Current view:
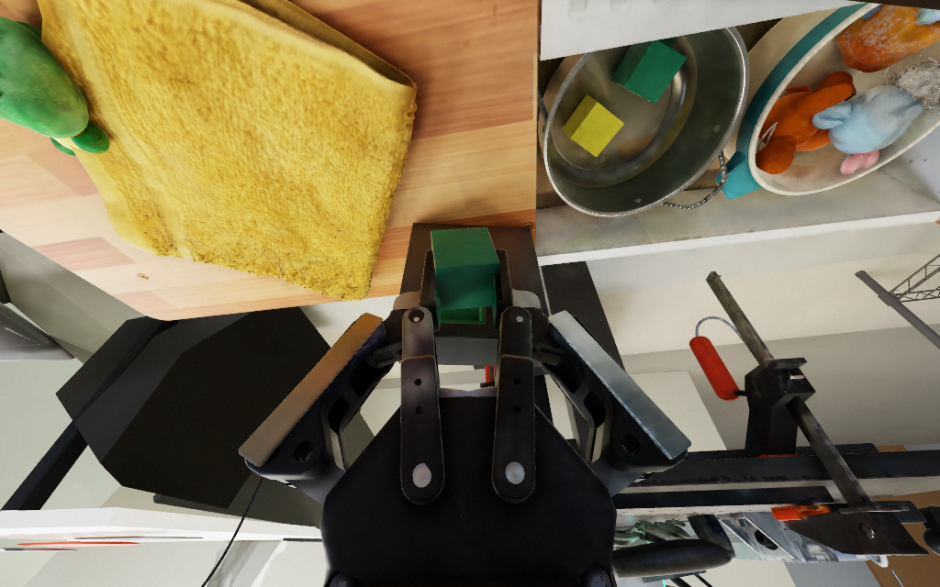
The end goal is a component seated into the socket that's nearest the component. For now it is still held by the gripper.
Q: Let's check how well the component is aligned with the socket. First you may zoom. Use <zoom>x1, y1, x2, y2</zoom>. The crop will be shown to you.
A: <zoom>400, 240, 550, 390</zoom>
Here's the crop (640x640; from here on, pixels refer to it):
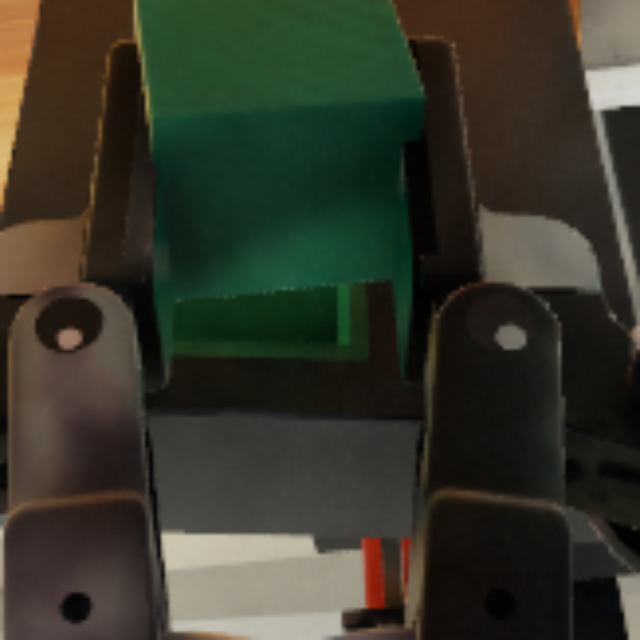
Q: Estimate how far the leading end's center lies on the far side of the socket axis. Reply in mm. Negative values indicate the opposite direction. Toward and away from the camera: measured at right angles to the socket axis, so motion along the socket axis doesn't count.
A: -5.9
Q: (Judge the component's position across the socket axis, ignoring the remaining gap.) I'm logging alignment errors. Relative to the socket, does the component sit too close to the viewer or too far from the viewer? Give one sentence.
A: It sits too close to the viewer.
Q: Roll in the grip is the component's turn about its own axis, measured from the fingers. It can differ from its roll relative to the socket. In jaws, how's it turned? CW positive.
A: -8°
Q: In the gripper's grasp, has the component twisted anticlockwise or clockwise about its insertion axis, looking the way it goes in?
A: Anticlockwise
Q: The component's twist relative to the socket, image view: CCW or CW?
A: CCW
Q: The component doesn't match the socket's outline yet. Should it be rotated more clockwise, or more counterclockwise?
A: It should be rotated more clockwise.
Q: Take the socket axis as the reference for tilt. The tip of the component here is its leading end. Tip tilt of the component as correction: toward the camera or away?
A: As correction, the tip should be tilted 4° away from the camera.
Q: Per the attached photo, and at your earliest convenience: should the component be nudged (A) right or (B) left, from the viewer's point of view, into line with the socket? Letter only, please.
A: B
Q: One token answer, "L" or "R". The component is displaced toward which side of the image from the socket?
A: R
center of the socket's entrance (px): [235, 248]
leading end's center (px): [266, 207]
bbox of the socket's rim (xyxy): [112, 162, 350, 344]
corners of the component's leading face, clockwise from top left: [142, 139], [356, 122], [402, 280], [161, 304]
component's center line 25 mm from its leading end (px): [270, 52]
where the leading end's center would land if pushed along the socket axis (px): [262, 283]
